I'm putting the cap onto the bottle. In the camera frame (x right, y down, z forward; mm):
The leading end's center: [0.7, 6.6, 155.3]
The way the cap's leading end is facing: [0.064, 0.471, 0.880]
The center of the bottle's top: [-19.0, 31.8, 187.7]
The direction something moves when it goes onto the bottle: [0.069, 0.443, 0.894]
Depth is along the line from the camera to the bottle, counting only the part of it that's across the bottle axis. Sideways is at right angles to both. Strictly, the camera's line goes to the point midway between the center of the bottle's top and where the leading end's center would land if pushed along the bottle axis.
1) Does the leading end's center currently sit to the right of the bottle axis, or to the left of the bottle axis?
right
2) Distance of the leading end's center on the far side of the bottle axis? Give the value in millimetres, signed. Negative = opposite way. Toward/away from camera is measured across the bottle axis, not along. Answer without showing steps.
0
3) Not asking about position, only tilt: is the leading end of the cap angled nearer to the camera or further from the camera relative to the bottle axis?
nearer
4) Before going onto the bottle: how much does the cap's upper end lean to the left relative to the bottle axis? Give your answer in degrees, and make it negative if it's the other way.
-1
